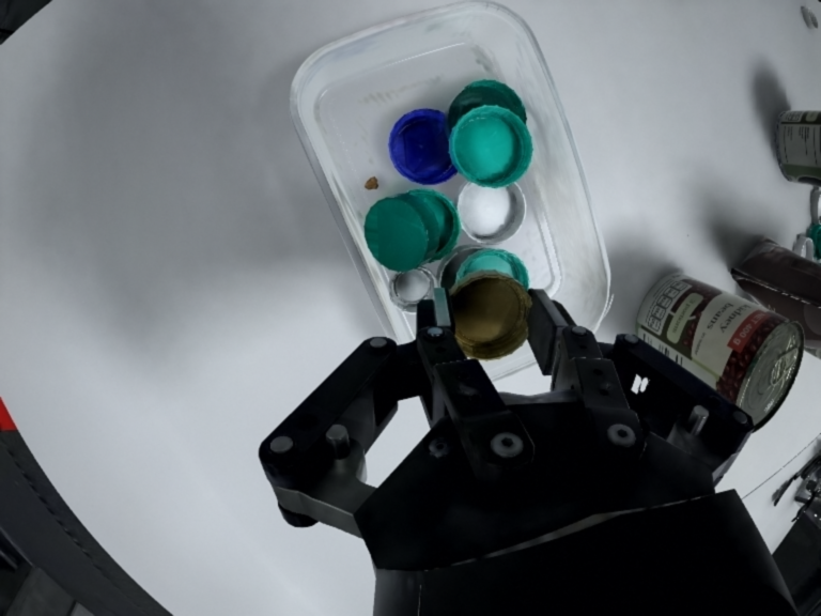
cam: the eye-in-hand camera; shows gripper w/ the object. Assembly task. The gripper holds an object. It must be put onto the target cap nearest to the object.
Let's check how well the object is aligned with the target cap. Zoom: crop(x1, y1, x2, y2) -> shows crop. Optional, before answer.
crop(370, 200, 570, 400)
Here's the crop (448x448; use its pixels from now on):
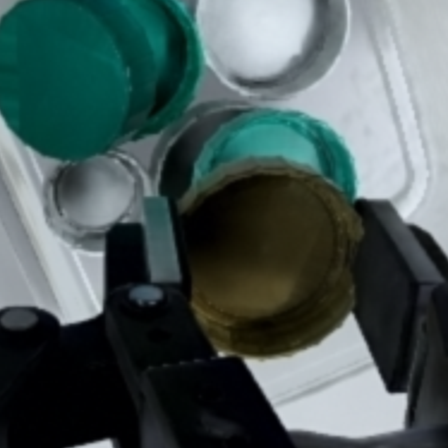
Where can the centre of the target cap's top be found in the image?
(281, 197)
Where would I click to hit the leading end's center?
(259, 246)
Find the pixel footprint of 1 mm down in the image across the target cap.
4.0
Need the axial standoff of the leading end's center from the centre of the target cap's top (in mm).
29.8 mm
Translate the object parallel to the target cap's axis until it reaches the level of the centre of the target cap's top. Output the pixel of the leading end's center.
(223, 205)
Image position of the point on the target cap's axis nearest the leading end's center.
(325, 236)
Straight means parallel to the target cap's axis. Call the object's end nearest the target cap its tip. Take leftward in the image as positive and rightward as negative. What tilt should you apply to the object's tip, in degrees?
7°
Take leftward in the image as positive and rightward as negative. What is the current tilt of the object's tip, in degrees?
-7°
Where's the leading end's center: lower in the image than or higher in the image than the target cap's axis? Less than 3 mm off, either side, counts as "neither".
neither
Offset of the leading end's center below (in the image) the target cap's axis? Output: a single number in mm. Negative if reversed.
1.8
